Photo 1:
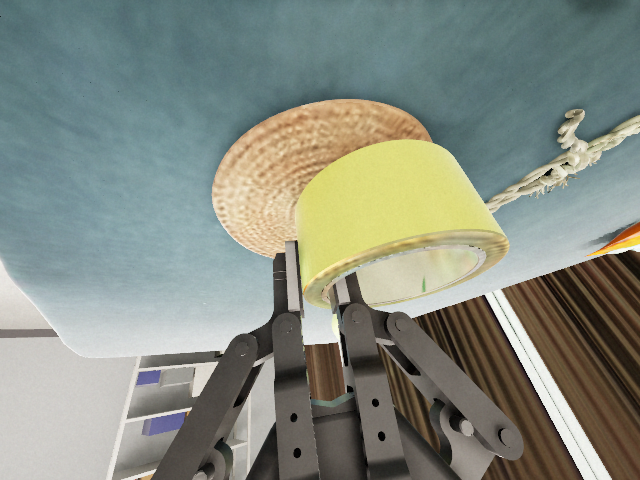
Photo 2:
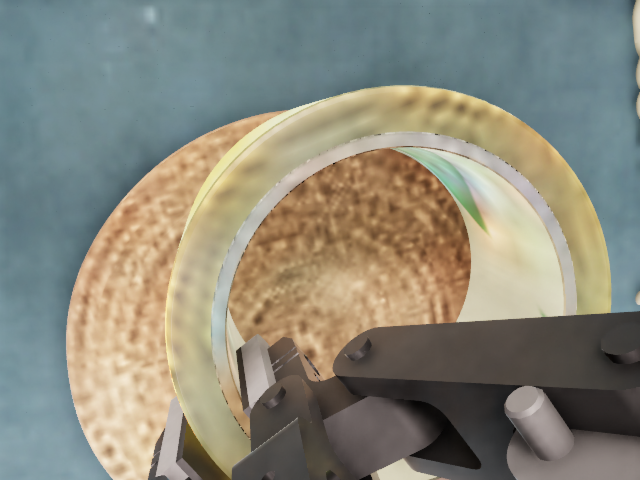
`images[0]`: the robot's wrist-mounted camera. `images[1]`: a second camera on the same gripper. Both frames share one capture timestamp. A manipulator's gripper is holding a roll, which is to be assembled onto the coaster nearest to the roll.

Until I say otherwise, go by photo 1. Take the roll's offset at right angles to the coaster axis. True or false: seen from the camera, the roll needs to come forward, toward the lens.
False
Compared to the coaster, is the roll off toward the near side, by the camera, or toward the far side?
Toward the near side, 11 mm.
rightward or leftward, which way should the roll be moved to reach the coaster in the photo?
leftward
